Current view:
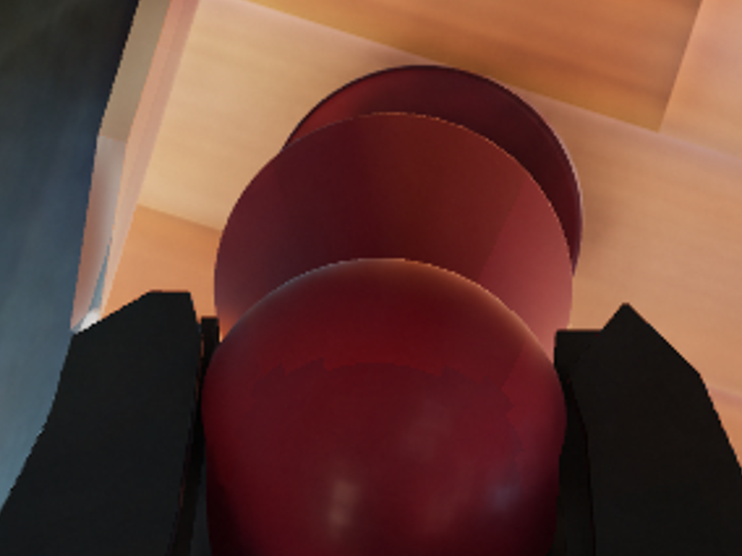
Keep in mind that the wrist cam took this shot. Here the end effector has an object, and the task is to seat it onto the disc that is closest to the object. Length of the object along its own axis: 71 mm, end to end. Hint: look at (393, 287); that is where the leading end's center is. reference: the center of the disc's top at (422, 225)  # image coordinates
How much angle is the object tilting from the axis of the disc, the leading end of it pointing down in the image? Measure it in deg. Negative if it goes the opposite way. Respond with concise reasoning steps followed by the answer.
Leading end at (393, 287)
50 mm back along its center line: (383, 433)
If it were straight, that would be at (387, 341)
The difference has a component of 93.1 px down in the image
At about 12.05 px/mm, that's 93.1 / 12.05 = 7.7 mm
Its back end leans asin(7.7 / 50) = 9° that way, so its leading end points up in the image
Final answer: -9

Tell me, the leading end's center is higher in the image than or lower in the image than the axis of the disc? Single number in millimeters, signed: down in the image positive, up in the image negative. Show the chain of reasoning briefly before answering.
Leading end at (393, 287), disc at (422, 225)
Gap along the axis ≈ 28.2 mm
Pushed straight on, it lands at (395, 267)
Its miss has a component of 42.1 px down in the image
Scale that way ≈ 7.98 px/mm
Offset = 42.1 / 7.98 = 5.3 mm
Final answer: 5.3

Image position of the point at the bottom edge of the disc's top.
(422, 386)

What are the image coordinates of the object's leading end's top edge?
(392, 111)

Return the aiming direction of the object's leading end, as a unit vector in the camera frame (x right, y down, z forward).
[0.02, -0.23, 0.97]

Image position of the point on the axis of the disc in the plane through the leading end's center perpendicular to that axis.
(423, 239)

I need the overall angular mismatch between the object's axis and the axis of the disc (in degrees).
9°
